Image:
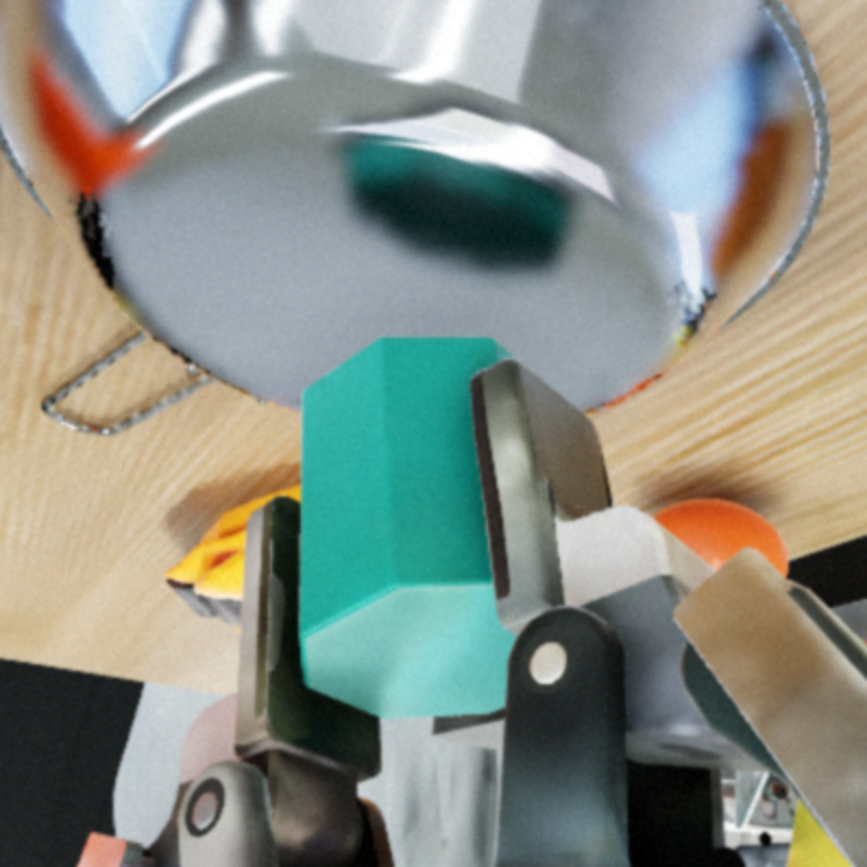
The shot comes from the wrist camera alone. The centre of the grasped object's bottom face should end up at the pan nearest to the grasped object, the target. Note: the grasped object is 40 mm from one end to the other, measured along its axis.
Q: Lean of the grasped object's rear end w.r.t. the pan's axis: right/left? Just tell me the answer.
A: right
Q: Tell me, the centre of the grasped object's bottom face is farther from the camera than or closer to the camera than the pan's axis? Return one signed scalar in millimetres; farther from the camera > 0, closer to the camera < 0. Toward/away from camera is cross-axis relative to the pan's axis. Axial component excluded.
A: 0
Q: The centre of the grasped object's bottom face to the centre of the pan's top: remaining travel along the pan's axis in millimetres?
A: 18 mm
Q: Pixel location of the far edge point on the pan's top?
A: x=383, y=435
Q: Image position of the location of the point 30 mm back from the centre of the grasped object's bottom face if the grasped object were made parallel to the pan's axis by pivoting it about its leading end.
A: x=405, y=611
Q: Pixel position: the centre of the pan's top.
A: x=394, y=315
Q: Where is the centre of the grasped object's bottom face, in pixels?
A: x=428, y=421
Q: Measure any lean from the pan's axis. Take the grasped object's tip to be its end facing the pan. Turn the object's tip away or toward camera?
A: toward
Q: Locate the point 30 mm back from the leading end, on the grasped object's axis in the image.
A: x=443, y=592
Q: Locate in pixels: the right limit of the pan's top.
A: x=669, y=355
